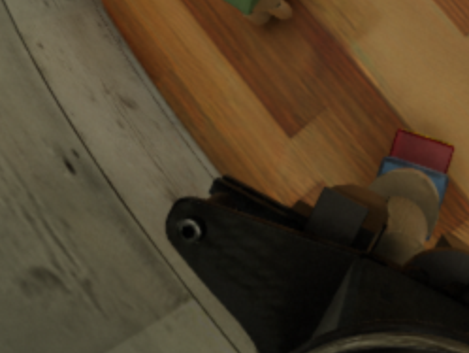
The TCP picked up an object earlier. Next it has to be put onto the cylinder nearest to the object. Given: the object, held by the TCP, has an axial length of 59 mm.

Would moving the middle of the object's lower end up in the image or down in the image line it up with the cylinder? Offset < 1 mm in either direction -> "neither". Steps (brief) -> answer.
Leading end at [394, 228], cylinder at [400, 209]
Gap along the axis ≈ 3.4 mm
Pushed straight on, it lands at [394, 227]
Its miss has a component of 18.0 px down in the image
Scale that way ≈ 2.64 px/mm
Offset = 18.0 / 2.64 = 6.8 mm
Answer: up

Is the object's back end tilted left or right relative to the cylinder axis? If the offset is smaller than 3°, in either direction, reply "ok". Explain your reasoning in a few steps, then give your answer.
Leading end at [394, 228]
30 mm back along its center line: [394, 249]
If it were straight, that would be at [386, 242]
The difference has a component of 7.8 px right
At about 3.15 px/mm, that's 7.8 / 3.15 = 2.5 mm
Its back end leans asin(2.5 / 30) = 5° that way, so its leading end points left
Answer: right

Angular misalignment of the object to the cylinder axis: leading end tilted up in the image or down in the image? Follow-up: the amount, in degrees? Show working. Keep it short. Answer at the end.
Leading end at [394, 228]
30 mm back along its center line: [394, 249]
If it were straight, that would be at [386, 242]
The difference has a component of 6.9 px down in the image
At about 3.11 px/mm, that's 6.9 / 3.11 = 2.2 mm
Its back end leans asin(2.2 / 30) = 4° that way, so its leading end points up in the image
Answer: up, 4°

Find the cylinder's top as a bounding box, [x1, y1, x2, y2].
[361, 170, 439, 247]

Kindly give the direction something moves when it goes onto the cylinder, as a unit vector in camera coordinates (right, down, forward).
[0.12, -0.07, 0.99]
